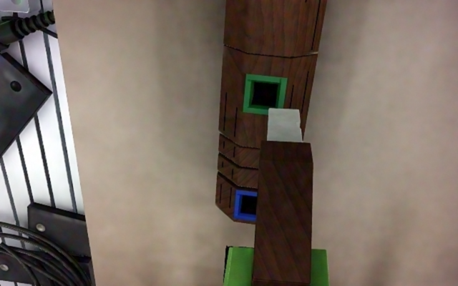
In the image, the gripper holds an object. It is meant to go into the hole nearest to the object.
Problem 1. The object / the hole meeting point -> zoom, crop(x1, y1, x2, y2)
crop(190, 30, 380, 220)
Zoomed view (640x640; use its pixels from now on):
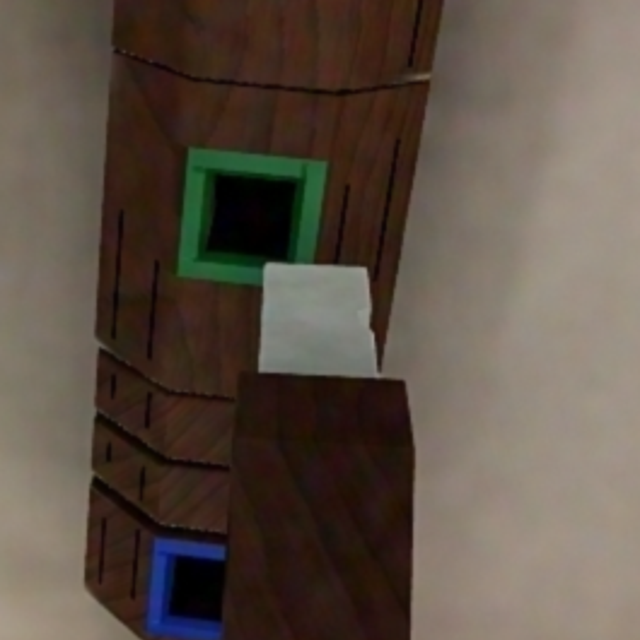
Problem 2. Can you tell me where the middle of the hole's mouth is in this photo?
[250, 220]
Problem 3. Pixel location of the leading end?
[312, 296]
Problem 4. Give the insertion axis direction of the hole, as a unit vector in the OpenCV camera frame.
[0.13, -0.44, 0.89]
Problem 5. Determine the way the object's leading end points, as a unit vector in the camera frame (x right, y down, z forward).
[0.11, -0.51, 0.85]
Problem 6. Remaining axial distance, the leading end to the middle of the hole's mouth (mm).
41.4 mm
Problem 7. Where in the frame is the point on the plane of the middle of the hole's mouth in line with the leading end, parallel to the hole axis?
[313, 193]
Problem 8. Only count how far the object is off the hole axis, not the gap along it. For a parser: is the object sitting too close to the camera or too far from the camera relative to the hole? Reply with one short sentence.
It is too close to the camera.
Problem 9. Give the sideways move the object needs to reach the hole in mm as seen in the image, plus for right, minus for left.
-9.3 mm
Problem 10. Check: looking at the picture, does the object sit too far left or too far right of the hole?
Too far right
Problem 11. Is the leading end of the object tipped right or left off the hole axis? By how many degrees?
1° left
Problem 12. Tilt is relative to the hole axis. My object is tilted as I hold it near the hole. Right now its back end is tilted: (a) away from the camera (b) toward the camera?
a
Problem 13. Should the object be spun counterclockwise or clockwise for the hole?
Clockwise
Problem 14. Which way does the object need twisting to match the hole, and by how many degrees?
Clockwise, 4°
